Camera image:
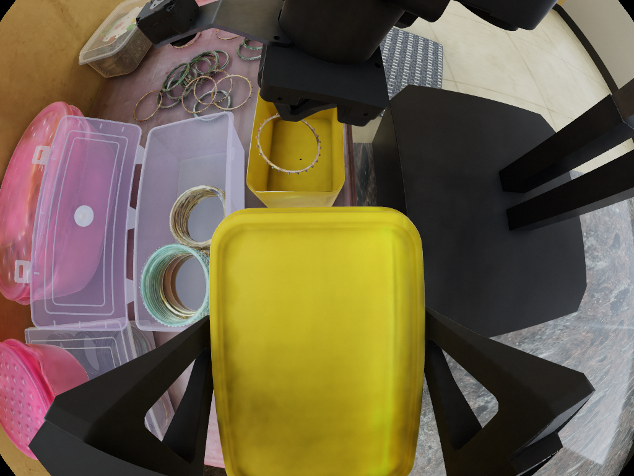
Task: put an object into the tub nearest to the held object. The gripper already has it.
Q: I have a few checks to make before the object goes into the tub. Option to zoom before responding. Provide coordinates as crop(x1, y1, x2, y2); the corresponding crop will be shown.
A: crop(130, 0, 450, 320)
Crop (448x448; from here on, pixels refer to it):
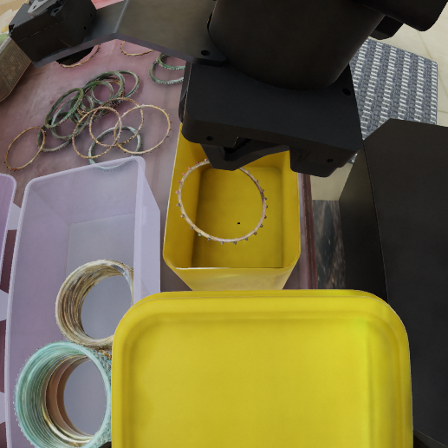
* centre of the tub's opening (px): (234, 179)
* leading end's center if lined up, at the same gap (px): (233, 169)
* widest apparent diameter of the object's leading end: 95 px
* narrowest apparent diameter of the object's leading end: 81 px
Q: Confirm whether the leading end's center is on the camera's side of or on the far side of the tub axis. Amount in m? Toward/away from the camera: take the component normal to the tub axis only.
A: camera's side, 0.021 m
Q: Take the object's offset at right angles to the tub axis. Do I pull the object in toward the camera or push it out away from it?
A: Push it out away from the camera, 21 mm.
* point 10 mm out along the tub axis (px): (233, 171)
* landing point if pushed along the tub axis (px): (224, 209)
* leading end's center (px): (222, 200)
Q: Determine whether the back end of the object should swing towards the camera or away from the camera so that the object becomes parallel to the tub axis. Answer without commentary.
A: away
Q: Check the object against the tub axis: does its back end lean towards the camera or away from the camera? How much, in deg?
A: towards, 6.5°
